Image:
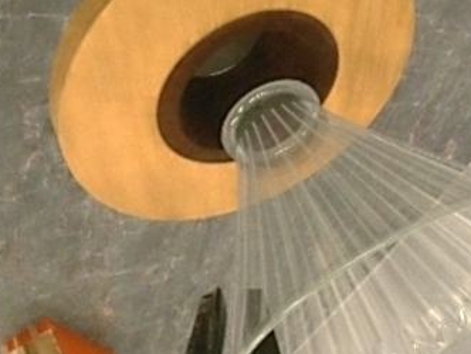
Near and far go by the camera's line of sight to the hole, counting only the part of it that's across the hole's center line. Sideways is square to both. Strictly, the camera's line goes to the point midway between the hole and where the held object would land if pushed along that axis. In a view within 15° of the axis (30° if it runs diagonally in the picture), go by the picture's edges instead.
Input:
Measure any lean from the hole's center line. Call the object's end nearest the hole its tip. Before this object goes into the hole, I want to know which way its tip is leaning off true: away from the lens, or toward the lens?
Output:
Away from the lens
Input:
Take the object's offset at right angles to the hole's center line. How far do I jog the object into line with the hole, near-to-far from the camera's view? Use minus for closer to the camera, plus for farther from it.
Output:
-10.9 mm
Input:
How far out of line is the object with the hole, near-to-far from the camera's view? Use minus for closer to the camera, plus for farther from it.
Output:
+10.9 mm
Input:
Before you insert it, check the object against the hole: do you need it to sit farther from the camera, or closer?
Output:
Closer
